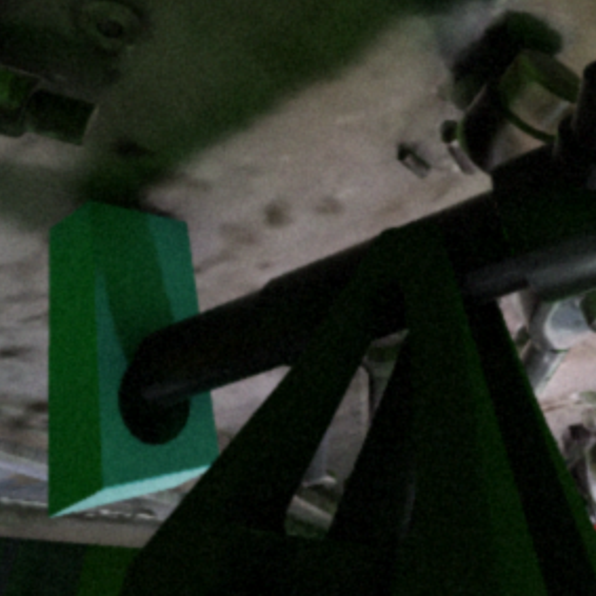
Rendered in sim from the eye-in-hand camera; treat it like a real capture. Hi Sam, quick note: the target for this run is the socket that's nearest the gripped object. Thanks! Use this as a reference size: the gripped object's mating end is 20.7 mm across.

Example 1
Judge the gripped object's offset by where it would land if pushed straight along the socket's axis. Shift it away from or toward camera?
Toward

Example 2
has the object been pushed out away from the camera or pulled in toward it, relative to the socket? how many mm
pushed out away from the camera, 4 mm

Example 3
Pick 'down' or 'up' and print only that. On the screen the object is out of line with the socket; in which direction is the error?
up

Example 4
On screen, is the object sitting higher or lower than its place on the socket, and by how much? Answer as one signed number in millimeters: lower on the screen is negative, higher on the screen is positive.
+7 mm

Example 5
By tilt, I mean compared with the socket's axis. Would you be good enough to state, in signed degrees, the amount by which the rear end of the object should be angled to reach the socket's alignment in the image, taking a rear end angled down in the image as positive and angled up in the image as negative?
-7°
